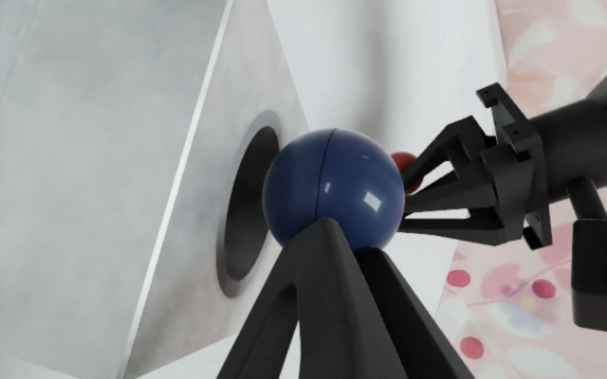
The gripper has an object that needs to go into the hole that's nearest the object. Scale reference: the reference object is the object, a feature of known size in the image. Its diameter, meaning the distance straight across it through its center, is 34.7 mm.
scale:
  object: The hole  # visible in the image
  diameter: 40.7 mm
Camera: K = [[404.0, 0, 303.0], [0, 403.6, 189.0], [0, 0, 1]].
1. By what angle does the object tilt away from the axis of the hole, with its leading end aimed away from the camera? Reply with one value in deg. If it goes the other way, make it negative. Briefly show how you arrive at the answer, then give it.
If it were straight, the object would be seen about 75° from end-on
It's seen about 70° from end-on
Its back end leans 75 - 70 = 5° nearer to the camera, so its leading end points further from the camera
So: 5
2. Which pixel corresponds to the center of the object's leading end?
(267, 190)
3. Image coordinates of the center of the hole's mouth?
(256, 203)
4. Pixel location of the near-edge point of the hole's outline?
(229, 200)
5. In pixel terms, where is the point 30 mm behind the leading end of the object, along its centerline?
(384, 204)
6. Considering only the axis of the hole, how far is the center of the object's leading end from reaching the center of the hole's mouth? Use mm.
2.2 mm
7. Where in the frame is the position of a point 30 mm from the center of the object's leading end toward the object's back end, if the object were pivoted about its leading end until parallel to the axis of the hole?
(382, 214)
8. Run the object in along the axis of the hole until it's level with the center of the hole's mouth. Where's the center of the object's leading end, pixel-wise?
(259, 189)
